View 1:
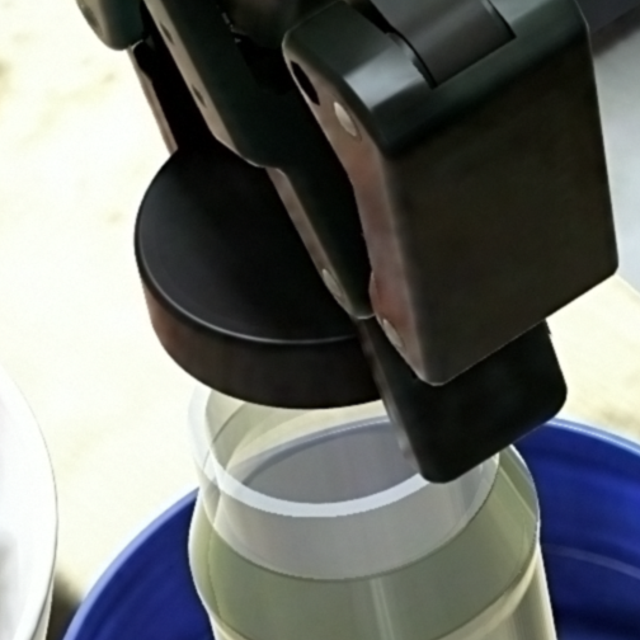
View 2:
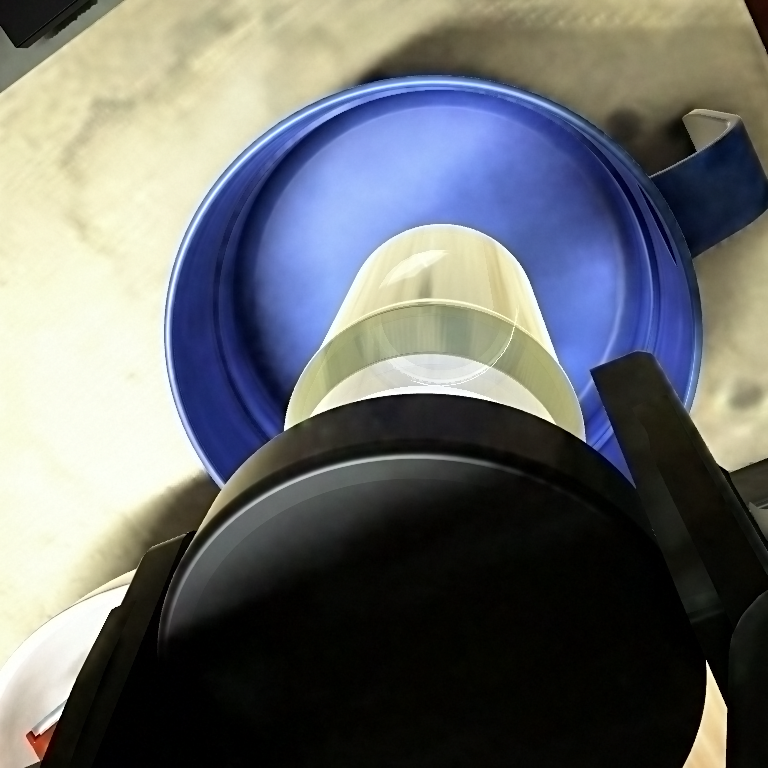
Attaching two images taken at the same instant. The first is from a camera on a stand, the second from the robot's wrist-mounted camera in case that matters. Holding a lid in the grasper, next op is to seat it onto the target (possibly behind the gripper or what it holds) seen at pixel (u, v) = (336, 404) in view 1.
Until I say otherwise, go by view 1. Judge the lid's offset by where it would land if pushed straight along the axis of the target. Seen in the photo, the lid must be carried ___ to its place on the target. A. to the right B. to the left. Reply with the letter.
B
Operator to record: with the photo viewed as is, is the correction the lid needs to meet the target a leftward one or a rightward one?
Leftward
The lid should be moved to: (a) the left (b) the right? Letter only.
a
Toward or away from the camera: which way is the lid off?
Toward the camera
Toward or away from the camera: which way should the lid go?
Away from the camera
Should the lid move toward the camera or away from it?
away
